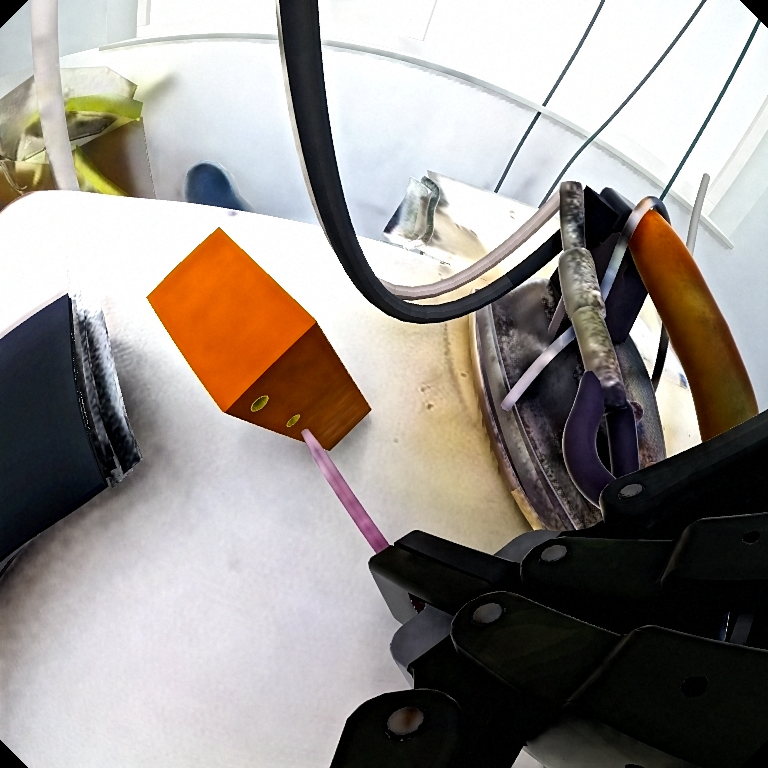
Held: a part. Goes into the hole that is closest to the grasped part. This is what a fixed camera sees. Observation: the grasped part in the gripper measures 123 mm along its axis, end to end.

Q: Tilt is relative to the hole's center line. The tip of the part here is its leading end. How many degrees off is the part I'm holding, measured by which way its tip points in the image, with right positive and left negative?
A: 9°
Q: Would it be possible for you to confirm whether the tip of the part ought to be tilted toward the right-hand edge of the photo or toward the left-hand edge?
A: It ought to be tilted toward the left-hand edge.
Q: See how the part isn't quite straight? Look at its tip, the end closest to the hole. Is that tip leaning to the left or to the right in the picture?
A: Right
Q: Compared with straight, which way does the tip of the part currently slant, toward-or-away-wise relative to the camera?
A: Away from the camera
